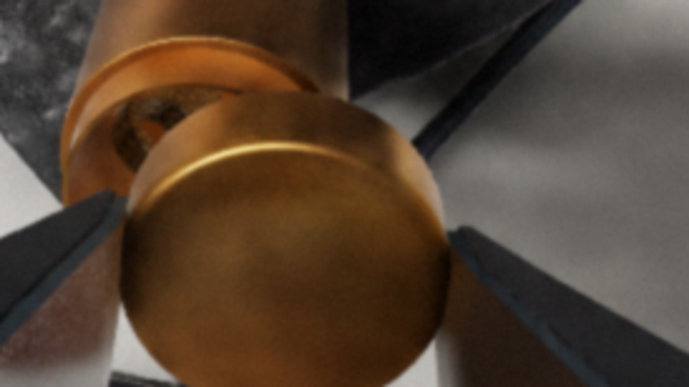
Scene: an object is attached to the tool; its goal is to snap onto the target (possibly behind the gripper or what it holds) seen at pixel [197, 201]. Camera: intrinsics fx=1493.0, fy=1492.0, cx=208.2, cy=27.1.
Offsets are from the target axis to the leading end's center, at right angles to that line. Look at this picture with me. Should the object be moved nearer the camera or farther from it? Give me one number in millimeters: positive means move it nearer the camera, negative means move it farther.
-2.7 mm

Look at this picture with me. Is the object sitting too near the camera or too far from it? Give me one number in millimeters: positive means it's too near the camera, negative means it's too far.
+2.7 mm

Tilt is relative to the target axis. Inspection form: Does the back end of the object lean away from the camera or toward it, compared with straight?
The back end leans 3° toward the camera.

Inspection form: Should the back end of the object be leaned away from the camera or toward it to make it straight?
The back end should be leaned 3° away from the camera.

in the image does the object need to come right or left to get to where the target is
left

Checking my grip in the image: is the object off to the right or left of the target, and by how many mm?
Right, 9.6 mm

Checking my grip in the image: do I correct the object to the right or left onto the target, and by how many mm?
Left, 9.6 mm
